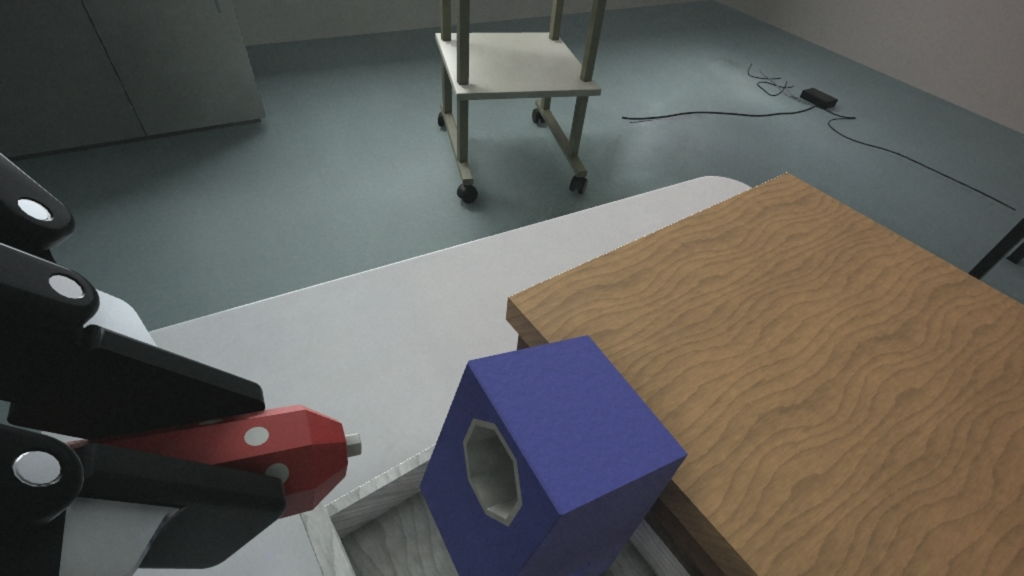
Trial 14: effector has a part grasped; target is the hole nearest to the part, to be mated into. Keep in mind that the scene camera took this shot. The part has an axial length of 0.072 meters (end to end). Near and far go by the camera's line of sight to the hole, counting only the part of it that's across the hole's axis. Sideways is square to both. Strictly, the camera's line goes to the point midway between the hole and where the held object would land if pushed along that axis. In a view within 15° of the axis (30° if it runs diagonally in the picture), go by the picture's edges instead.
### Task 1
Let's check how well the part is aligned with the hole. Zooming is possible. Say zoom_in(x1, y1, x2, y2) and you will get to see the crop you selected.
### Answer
zoom_in(180, 176, 580, 576)
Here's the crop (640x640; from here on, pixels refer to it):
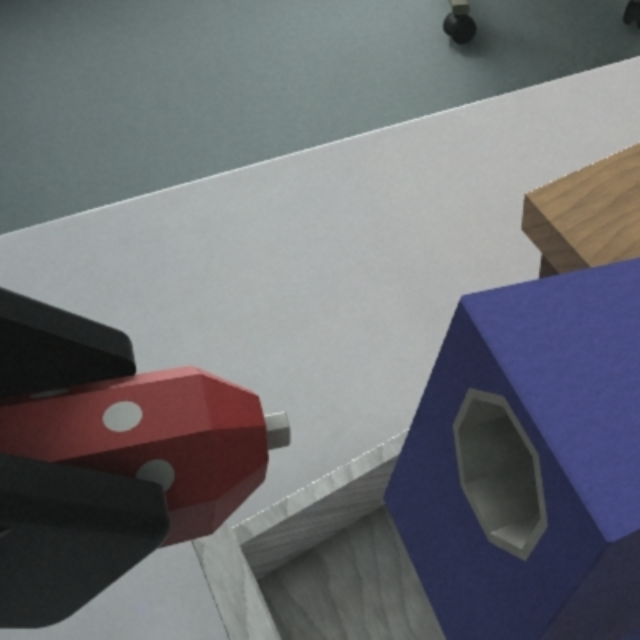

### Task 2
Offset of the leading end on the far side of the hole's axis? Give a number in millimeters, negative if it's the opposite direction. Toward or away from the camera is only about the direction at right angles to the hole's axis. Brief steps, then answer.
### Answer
Leading end at (286, 428), hole at (496, 471)
Gap along the axis ≈ 30.4 mm
Pushed straight in, it lands at (461, 379)
Its miss has a component of 9.0 px to the far side
Scale that way ≈ 2.83 px/mm
Offset = 9.0 / 2.83 = 3.2 mm
So: +3.2

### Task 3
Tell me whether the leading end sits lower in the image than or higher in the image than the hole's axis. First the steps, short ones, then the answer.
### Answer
Leading end at (286, 428), hole at (496, 471)
Gap along the axis ≈ 30.4 mm
Pushed straight in, it lands at (461, 379)
Its miss has a component of 98.7 px toward the top of the picture
Scale that way ≈ 6.17 px/mm
Offset = 98.7 / 6.17 = 16.0 mm
So: higher

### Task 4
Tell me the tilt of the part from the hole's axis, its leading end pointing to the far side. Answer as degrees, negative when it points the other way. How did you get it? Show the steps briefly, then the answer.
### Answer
Leading end at (286, 428)
20 mm back along its center line: (139, 459)
If it were straight, that would be at (141, 470)
The difference has a component of 1.6 px to the far side
At about 1.22 px/mm, that's 1.6 / 1.22 = 1.3 mm
Its back end leans asin(1.3 / 20) = 4° that way, so its leading end points to the near side
So: -4

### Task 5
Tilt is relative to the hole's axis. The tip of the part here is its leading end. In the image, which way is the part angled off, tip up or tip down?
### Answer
Tip down

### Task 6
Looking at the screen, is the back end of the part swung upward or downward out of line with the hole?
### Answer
upward

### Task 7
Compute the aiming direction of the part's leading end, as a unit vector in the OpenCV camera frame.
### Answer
[0.86, -0.06, 0.51]

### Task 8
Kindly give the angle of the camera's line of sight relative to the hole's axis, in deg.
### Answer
62°

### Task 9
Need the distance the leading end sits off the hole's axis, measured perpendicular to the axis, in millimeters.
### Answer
16.3 mm
